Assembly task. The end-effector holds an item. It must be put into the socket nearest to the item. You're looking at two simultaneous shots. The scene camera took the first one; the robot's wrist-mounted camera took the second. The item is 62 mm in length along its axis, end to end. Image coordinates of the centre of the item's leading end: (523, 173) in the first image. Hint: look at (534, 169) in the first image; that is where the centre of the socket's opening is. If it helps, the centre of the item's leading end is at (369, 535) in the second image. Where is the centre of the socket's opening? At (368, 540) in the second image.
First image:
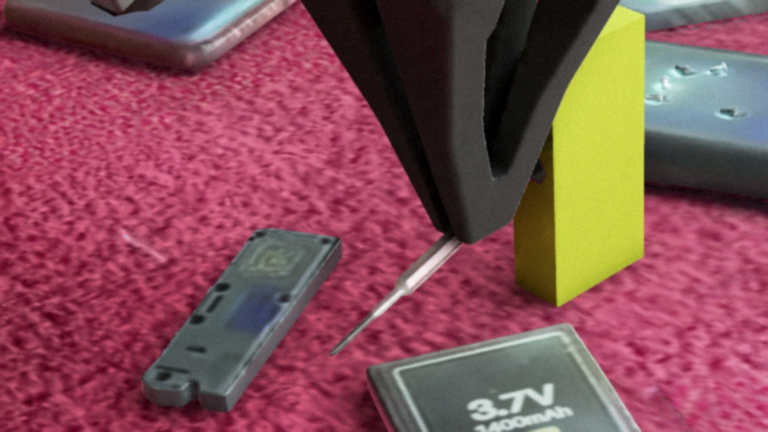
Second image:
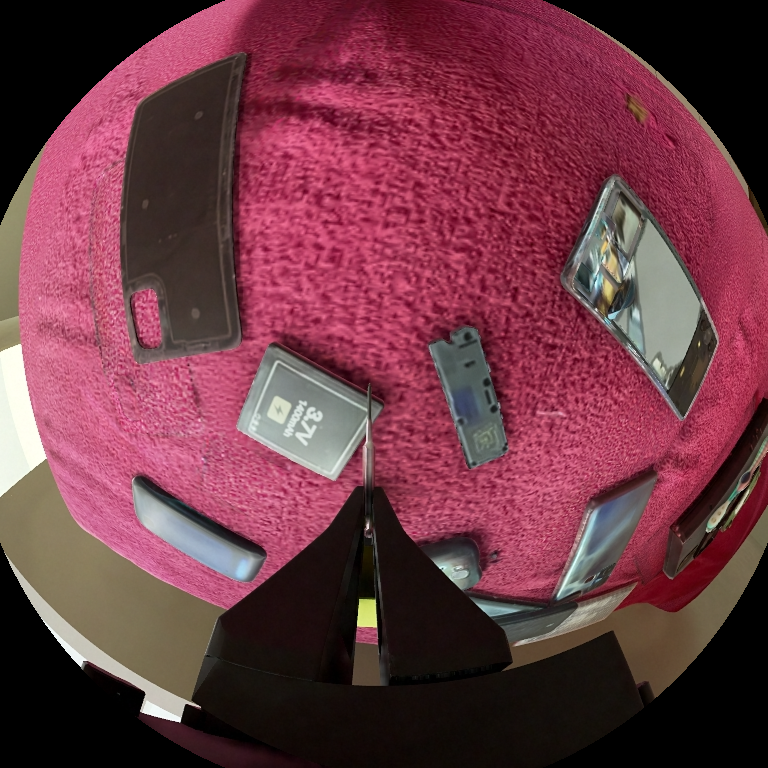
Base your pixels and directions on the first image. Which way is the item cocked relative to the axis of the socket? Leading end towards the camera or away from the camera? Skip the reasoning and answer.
Towards
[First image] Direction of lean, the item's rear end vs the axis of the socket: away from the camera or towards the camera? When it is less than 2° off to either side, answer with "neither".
Away
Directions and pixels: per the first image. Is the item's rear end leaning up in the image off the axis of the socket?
No
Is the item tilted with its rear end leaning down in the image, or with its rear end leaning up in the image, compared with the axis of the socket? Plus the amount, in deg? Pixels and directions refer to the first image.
Down, 13°
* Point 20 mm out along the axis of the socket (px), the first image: (468, 204)
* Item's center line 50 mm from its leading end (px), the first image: (371, 318)
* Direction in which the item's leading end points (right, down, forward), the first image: [0.66, -0.60, 0.45]
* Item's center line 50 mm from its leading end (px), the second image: (368, 418)
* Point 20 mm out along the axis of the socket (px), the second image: (371, 507)
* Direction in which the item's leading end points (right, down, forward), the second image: [-0.01, 0.99, 0.10]
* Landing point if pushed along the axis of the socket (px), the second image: (368, 540)
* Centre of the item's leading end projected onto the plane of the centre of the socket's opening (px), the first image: (534, 168)
